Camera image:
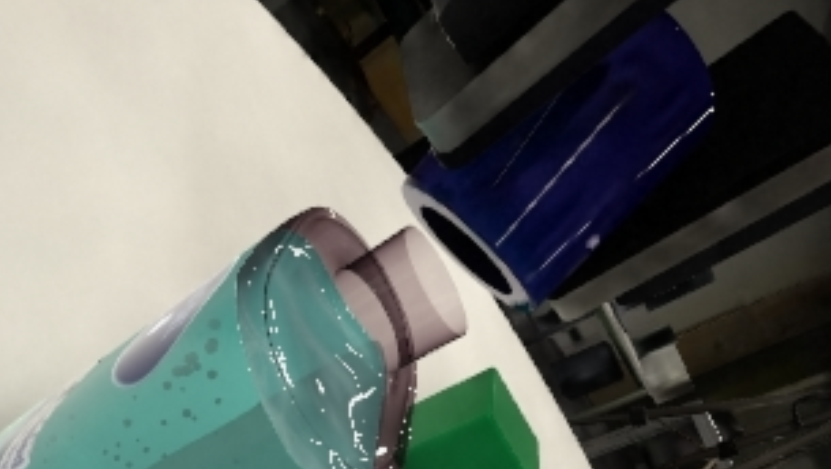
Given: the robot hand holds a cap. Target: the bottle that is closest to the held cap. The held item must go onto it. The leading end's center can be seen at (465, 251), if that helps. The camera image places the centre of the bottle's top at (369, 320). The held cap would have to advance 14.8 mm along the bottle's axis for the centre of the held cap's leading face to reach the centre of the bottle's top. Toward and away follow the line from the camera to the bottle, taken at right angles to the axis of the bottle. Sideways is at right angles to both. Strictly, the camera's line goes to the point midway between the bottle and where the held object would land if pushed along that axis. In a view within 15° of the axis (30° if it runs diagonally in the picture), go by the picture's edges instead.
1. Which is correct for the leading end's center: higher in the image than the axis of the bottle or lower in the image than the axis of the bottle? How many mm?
1.4 mm higher
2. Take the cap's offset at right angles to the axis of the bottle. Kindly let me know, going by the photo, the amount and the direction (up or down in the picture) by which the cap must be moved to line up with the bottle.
Down, 1.4 mm
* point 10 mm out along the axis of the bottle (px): (434, 282)
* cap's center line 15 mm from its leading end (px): (555, 152)
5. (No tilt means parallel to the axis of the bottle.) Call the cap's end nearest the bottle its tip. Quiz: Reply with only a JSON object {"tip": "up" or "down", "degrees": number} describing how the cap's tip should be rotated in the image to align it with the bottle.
{"tip": "up", "degrees": 18}
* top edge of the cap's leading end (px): (399, 186)
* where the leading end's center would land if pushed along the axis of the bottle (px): (367, 309)
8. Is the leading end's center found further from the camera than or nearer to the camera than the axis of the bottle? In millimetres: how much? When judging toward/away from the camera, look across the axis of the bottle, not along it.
1.4 mm further
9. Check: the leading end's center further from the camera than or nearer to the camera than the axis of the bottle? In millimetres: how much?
1.4 mm further
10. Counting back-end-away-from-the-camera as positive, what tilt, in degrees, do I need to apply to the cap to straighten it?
-22 degrees
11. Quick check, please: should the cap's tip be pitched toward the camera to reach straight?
No
